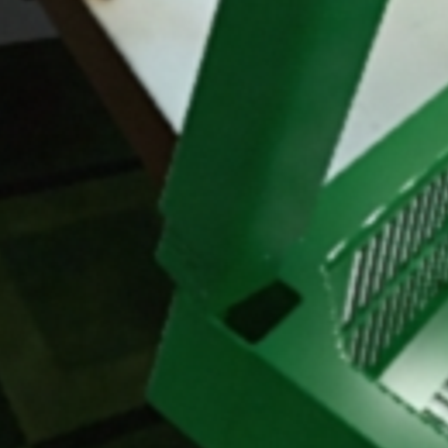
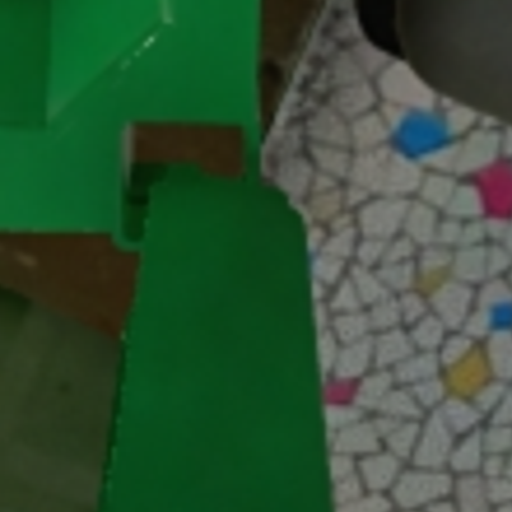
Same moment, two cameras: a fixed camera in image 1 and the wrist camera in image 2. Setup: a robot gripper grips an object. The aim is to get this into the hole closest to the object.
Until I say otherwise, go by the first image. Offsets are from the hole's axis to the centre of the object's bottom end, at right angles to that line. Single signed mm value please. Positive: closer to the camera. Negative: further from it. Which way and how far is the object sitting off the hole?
1.7

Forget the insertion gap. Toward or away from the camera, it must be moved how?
Away from the camera

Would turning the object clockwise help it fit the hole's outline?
No.

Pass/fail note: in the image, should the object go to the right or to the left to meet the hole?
To the right

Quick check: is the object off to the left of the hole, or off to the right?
It's off to the left.
